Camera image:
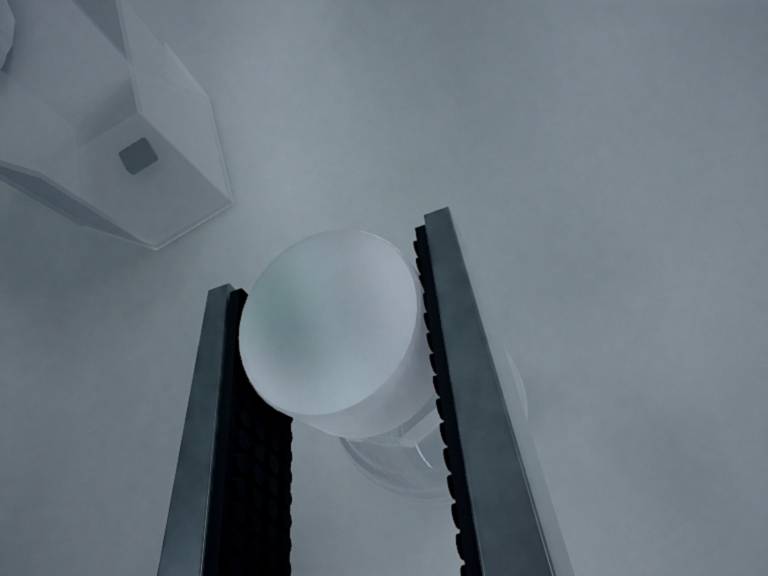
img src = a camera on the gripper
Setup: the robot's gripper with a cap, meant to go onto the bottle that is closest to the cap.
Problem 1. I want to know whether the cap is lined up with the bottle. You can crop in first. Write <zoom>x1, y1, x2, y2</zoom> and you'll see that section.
<zoom>210, 220, 550, 560</zoom>
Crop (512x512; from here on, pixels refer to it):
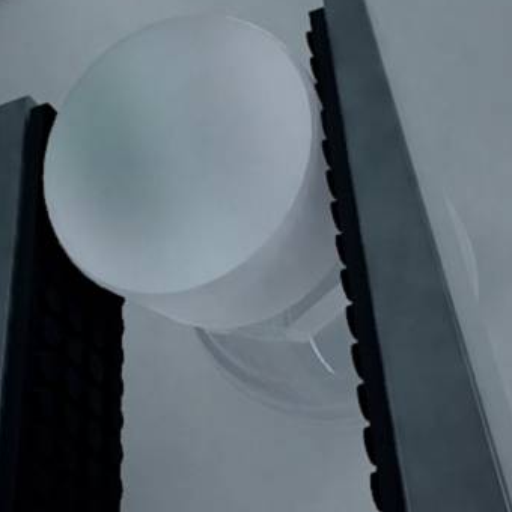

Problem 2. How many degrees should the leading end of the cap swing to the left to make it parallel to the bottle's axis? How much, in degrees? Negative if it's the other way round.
11

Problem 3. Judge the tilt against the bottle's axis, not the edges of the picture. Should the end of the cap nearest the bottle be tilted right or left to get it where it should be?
left

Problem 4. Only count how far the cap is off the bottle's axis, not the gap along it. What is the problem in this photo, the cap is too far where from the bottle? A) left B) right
A

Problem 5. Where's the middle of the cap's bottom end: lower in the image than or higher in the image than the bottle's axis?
Higher

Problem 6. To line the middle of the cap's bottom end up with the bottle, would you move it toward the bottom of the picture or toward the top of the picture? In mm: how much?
3.9 mm down

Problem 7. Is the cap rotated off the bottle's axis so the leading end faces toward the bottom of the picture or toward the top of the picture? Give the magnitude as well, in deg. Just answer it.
9° down

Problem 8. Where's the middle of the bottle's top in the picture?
[257, 233]

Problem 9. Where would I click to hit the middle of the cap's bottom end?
[235, 197]

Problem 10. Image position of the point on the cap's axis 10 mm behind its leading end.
[203, 171]

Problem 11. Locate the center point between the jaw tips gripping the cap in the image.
[208, 110]

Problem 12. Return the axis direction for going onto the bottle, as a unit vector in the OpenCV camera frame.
[0.16, 0.25, 0.96]

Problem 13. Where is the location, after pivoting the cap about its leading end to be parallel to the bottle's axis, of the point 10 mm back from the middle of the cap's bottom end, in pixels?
[219, 183]

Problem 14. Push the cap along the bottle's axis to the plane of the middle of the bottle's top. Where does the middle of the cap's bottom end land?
[243, 203]

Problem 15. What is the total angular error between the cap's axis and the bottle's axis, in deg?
14
